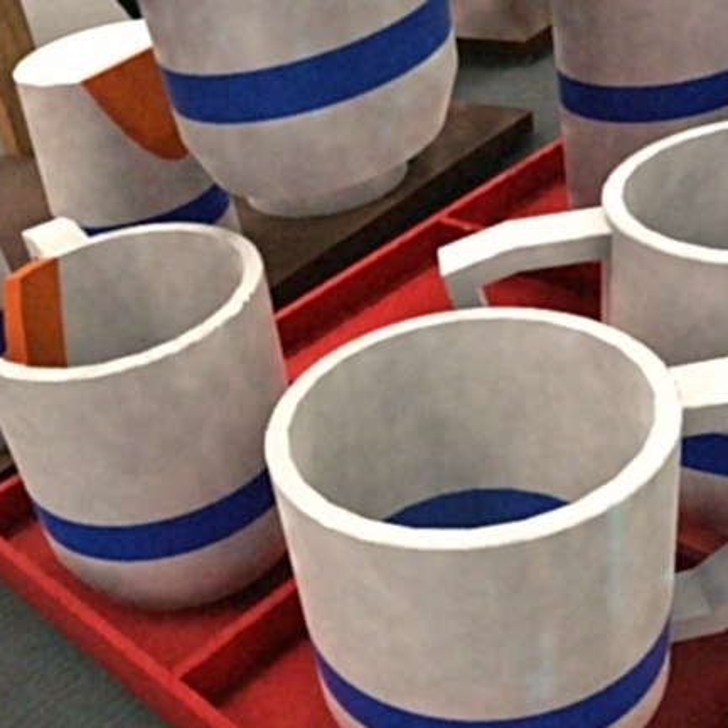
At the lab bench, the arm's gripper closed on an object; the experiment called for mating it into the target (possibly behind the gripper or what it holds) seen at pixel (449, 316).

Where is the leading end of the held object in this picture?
[326, 141]

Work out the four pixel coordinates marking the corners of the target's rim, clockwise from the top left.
[233, 347], [437, 220], [681, 283], [464, 448]

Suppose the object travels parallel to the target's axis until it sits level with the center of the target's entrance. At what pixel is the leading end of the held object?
[362, 360]

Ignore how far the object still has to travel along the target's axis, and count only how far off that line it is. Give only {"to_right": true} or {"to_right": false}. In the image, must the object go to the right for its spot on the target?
{"to_right": true}

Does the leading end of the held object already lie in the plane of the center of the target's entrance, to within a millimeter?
No

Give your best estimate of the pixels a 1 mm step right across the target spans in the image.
4.2

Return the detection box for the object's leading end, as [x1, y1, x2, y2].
[212, 88, 447, 201]

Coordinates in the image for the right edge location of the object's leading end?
[447, 111]

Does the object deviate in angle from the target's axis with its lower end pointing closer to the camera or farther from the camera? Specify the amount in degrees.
Farther, 1°

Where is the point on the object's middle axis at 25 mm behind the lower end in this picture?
[297, 15]

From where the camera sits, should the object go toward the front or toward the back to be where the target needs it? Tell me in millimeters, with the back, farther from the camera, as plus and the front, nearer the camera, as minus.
+13.9 mm

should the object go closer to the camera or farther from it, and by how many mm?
farther from the camera, 13.9 mm

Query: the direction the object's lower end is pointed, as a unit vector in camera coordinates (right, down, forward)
[0.26, 0.72, 0.64]

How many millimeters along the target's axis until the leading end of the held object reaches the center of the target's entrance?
52.5 mm

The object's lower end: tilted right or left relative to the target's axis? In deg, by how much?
Right, 4°

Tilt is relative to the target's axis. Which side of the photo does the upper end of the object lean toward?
The left.

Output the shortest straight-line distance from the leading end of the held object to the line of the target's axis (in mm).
25.6 mm
